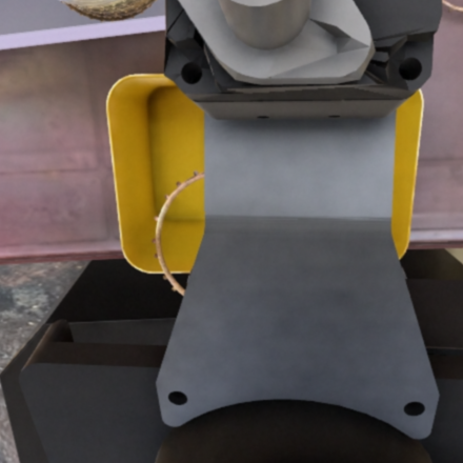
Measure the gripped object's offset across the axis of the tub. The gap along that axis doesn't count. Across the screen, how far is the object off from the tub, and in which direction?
16 mm to the left
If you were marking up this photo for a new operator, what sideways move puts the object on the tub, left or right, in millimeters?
Right, 16 mm
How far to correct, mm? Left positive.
-16 mm
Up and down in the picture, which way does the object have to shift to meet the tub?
Up
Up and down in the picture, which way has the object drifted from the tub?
Down
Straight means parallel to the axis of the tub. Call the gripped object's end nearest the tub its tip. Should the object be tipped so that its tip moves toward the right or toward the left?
Its tip should move toward the left.
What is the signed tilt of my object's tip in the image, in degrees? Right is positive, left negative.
9°
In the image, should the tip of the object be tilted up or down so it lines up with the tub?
up
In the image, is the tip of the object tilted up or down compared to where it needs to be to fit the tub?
down
